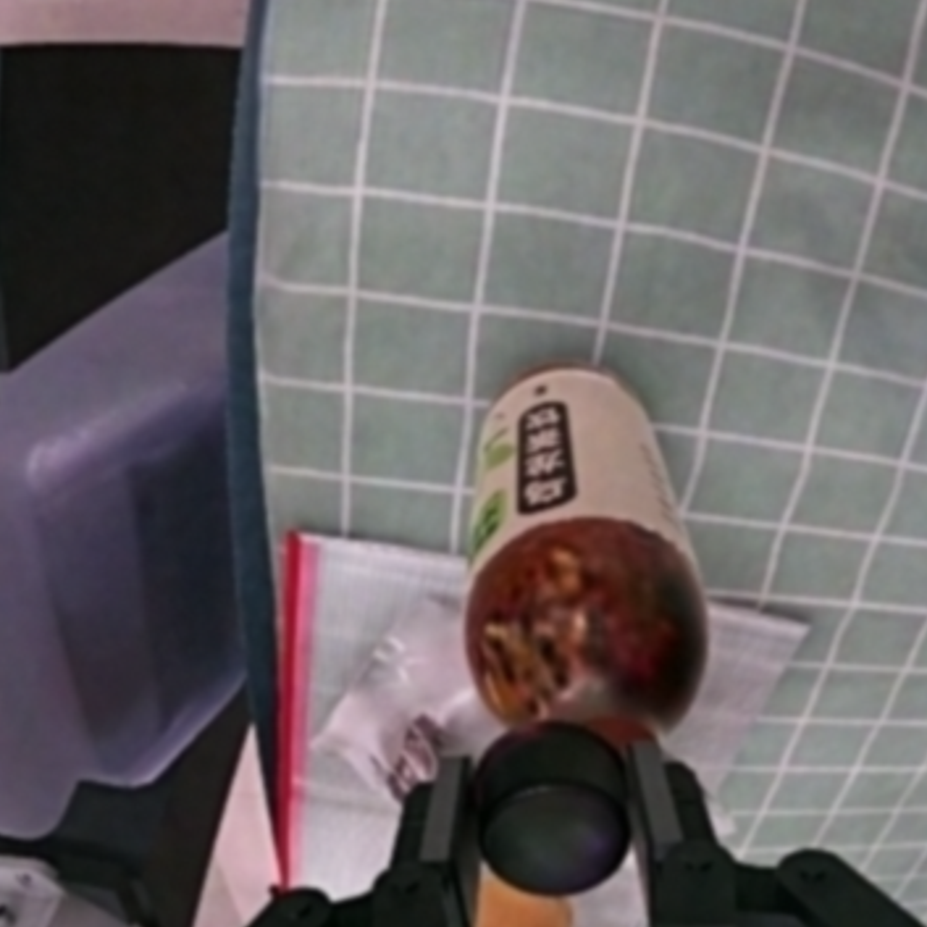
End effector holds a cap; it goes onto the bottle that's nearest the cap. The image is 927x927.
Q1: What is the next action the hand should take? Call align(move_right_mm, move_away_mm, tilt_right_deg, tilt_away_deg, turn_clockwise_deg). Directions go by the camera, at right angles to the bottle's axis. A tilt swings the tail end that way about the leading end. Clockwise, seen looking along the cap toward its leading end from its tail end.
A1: align(11.5, -1.6, -1, 14, 0)
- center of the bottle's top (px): (602, 759)
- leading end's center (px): (551, 784)
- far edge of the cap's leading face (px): (558, 843)
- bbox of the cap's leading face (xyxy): [473, 719, 627, 843]
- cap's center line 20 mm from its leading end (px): (555, 842)
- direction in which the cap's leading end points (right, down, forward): [-0.12, -0.33, 0.93]
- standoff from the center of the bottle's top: 4.7 mm
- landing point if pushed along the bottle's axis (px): (550, 769)
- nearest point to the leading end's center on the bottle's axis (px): (604, 775)
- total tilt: 14°
